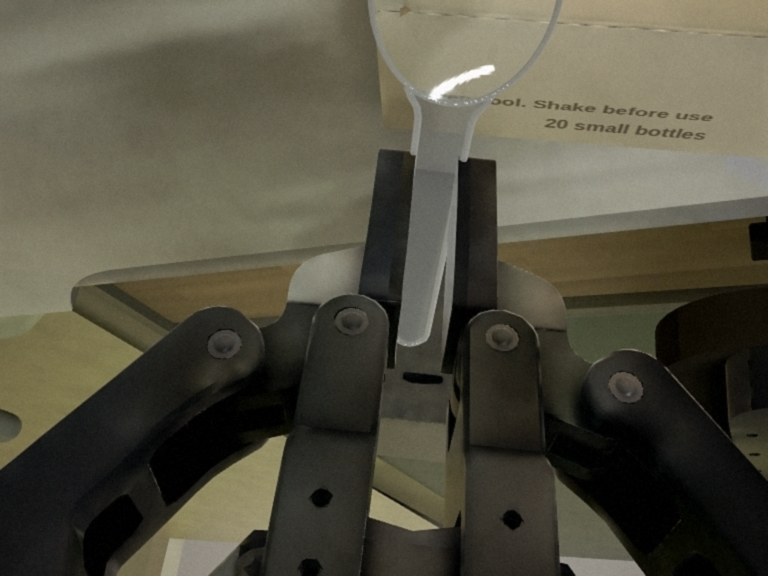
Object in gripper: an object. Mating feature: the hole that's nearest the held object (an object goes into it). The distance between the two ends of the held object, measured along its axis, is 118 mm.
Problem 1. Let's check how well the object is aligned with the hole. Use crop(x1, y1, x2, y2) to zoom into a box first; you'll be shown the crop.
crop(310, 260, 480, 430)
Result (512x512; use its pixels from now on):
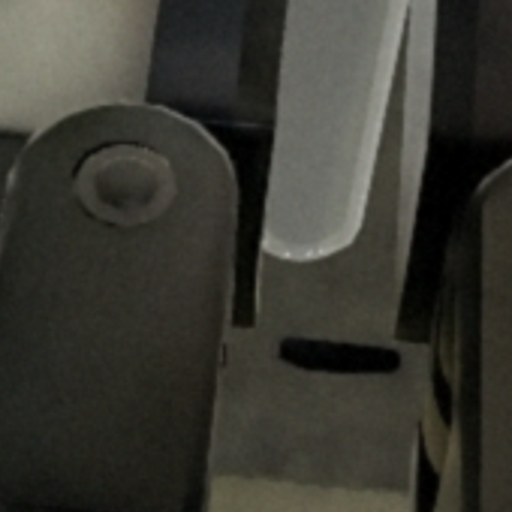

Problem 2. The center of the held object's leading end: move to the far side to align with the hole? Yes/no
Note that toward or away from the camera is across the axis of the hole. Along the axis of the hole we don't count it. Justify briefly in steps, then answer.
Leading end at [293, 252], hole at [338, 357]
Gap along the axis ≈ 17.5 mm
Pushed straight in, it lands at [281, 321]
Its miss has a component of 23.3 px to the far side
Scale that way ≈ 10.3 px/mm
Offset = 23.3 / 10.3 = 2.3 mm
So: No

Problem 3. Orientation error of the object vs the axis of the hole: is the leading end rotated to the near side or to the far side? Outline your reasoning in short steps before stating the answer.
If it were straight, the object would be seen about 22° from end-on
It's seen about 33° from end-on
Its back end leans 33 - 22 = 11° to the far side, so its leading end points to the near side
So: Near side

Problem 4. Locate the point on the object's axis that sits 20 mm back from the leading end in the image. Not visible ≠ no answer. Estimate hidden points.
[316, 116]

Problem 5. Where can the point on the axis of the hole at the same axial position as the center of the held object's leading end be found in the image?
[354, 291]
